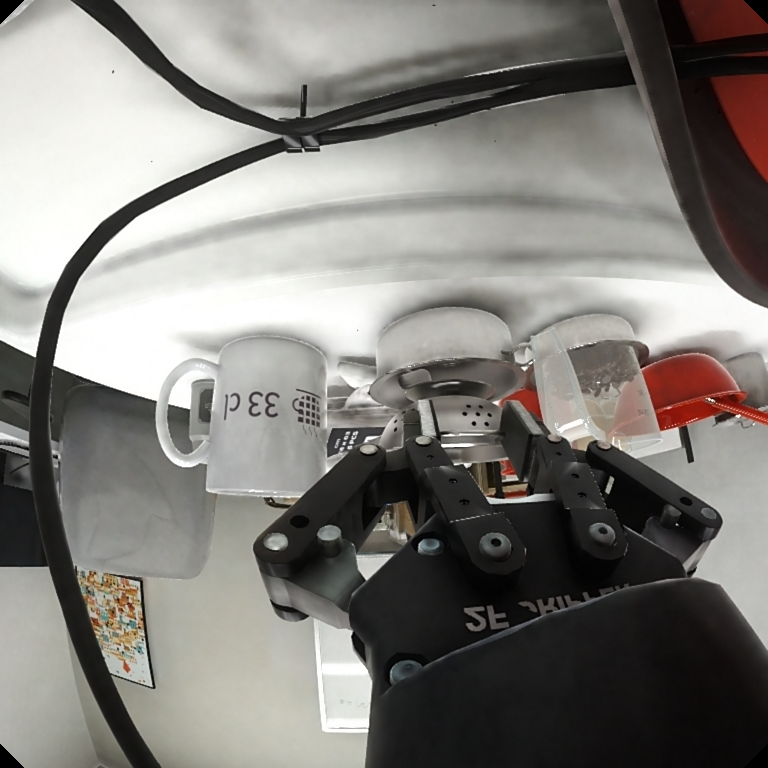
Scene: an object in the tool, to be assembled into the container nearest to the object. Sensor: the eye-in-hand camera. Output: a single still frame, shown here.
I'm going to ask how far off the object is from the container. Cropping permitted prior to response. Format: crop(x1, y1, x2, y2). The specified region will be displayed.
crop(240, 300, 540, 600)
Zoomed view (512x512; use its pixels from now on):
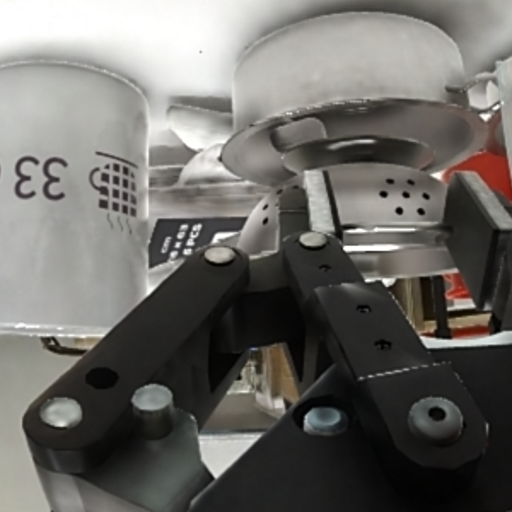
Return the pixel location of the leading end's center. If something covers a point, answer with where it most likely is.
(358, 158)
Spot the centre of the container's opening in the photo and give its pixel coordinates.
(355, 154)
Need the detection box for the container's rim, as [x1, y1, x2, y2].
[234, 106, 475, 187]
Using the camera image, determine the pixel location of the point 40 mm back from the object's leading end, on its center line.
(360, 266)
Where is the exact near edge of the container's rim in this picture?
(350, 108)
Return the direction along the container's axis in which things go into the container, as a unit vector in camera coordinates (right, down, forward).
[-0.04, -0.94, 0.34]
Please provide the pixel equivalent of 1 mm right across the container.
2.7
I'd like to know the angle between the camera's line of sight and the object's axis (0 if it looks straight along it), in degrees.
74.2 degrees
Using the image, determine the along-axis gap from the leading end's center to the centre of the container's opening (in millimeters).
2 mm
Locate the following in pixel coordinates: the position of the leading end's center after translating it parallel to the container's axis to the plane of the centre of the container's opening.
(357, 152)
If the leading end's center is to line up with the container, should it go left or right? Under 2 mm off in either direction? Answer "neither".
neither
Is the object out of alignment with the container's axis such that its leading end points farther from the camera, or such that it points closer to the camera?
closer
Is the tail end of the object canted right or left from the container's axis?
left
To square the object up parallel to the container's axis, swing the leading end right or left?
left
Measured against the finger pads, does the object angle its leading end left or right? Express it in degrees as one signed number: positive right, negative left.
0.2
